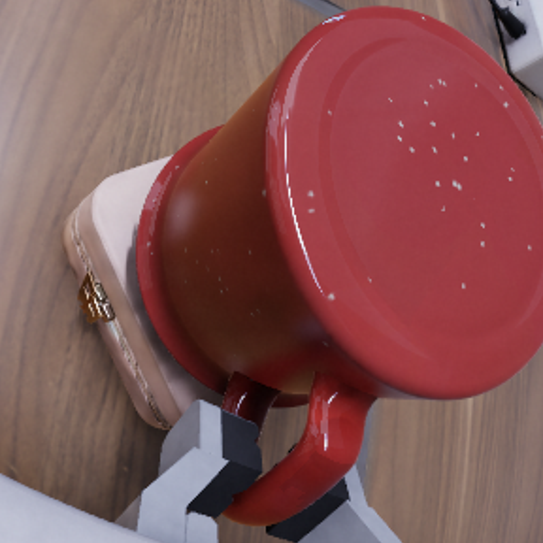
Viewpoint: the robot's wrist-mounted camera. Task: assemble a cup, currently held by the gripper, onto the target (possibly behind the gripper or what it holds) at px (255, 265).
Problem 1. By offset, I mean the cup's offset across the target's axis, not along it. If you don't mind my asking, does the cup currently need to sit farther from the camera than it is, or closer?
farther
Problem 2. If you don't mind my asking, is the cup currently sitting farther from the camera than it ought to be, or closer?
closer
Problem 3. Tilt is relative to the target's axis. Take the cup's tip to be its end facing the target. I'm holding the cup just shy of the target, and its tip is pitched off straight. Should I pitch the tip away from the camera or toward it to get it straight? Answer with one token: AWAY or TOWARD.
TOWARD
